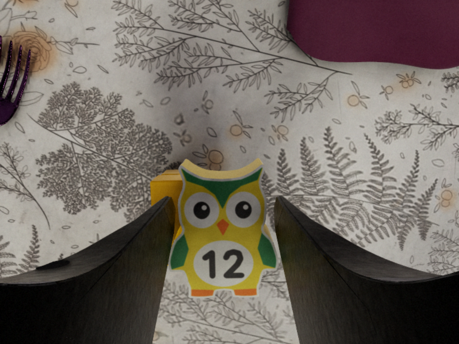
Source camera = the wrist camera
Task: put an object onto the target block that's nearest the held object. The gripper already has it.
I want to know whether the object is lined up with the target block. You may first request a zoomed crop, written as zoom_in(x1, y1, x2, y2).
zoom_in(120, 100, 340, 320)
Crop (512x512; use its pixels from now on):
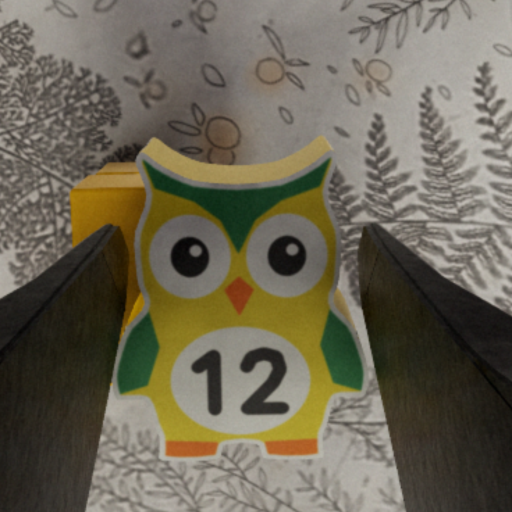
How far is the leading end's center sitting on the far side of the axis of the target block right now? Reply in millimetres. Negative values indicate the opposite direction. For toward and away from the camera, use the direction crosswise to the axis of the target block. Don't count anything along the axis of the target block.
-6.3
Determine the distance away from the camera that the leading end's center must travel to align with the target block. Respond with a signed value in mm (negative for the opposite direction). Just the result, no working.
6.3
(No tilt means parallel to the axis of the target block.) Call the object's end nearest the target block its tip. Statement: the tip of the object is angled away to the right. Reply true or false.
true
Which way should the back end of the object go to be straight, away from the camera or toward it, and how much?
Toward the camera, 5 degrees.
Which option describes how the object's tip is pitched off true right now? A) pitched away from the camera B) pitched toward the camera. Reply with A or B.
B
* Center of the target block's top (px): (129, 288)
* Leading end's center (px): (240, 281)
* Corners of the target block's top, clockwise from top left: (67, 188), (181, 184), (187, 383), (78, 389)
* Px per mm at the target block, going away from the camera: 4.0
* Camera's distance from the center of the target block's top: 17.5 cm
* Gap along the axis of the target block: 7.1 mm
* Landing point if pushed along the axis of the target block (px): (238, 273)
